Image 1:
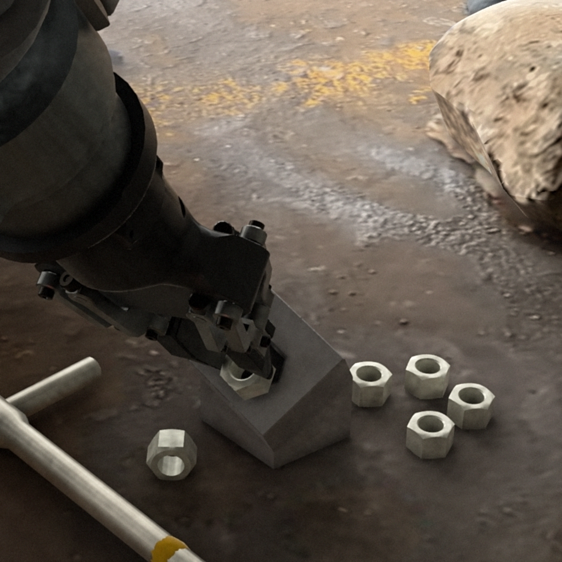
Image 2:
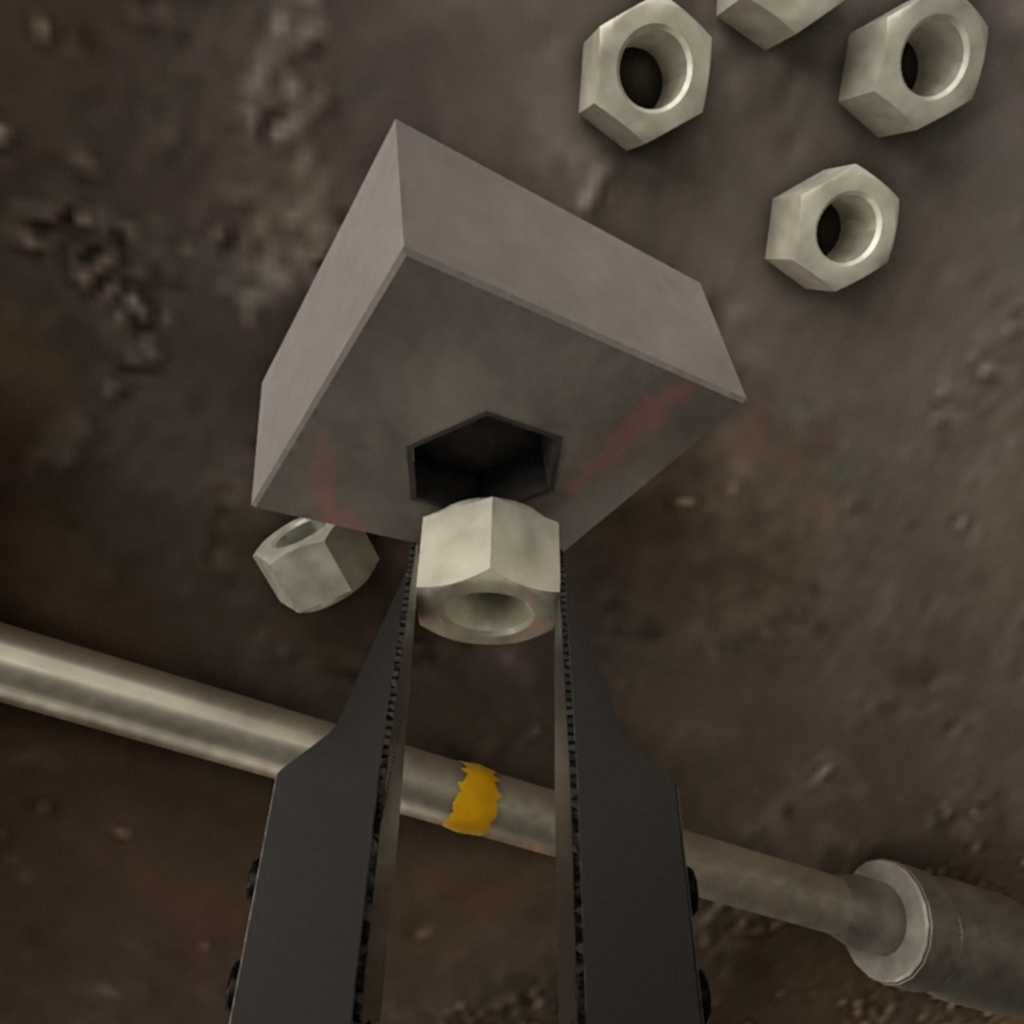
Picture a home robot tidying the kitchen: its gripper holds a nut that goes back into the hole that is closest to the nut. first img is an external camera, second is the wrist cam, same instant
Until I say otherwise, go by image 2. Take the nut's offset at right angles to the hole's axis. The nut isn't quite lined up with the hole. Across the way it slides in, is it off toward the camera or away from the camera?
away

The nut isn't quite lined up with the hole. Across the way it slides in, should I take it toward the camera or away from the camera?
toward

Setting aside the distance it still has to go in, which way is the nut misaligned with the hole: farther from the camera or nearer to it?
Farther

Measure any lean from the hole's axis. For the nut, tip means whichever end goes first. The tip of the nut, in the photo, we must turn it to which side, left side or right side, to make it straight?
left

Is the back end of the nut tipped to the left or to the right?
left

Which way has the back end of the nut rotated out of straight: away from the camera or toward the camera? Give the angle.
Toward the camera, 2°
